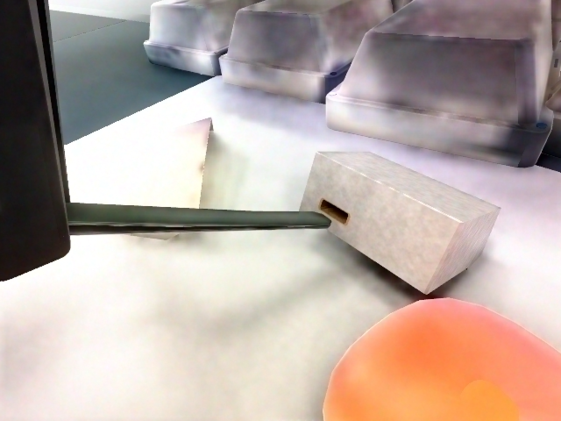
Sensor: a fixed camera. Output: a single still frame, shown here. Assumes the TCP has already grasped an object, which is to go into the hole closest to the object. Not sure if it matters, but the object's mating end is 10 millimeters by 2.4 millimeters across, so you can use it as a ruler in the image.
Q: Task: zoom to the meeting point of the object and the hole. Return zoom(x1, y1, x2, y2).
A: zoom(210, 160, 340, 290)
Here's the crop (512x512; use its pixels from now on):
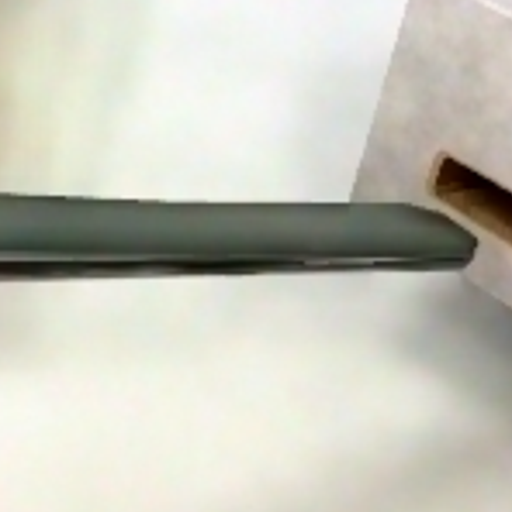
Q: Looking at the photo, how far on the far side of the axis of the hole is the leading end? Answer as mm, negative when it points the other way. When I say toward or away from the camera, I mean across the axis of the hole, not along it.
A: 1.5
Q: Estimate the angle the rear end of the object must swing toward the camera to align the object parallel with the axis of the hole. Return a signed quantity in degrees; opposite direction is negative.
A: 12
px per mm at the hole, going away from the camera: 9.2
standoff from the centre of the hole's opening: 3.0 mm
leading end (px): (456, 236)
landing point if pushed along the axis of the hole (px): (478, 231)
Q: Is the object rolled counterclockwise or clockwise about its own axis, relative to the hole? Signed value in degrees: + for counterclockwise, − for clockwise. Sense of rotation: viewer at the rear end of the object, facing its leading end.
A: 4
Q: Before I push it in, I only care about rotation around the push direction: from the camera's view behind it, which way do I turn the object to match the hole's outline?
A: Clockwise
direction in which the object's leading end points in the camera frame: [0.86, 0.02, 0.51]
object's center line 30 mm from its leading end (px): (137, 232)
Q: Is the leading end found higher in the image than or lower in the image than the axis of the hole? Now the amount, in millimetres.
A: lower, 2.3 mm
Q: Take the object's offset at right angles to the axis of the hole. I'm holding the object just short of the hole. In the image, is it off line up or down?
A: down
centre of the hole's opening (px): (486, 202)
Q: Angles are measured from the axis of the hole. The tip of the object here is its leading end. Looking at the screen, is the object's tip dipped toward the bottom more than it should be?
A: Yes
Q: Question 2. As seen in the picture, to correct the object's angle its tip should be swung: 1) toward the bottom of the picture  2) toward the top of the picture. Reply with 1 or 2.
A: 2
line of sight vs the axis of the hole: 38°
